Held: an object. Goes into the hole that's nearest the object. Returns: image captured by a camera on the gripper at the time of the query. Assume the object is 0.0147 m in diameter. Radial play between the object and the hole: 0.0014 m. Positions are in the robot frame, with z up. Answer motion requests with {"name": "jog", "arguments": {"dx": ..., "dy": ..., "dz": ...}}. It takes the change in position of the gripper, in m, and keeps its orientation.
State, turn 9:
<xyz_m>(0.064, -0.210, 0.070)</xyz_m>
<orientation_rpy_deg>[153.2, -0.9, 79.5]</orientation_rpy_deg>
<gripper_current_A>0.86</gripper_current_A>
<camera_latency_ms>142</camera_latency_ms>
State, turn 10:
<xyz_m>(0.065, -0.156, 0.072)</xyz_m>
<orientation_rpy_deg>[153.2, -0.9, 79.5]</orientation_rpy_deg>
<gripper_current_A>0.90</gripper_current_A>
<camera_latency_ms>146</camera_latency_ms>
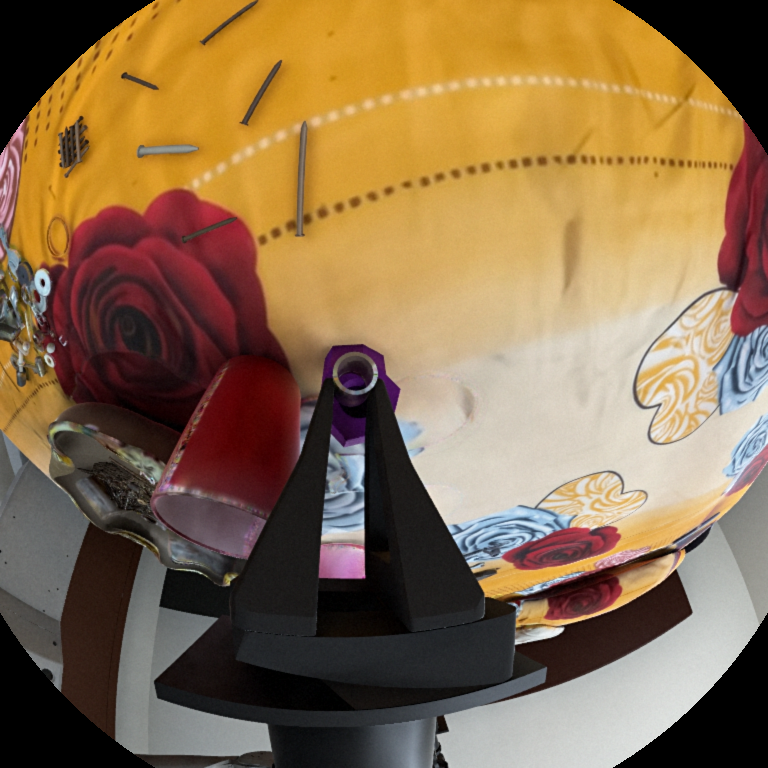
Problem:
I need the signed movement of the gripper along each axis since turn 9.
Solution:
(0.001, 0.054, 0.002)
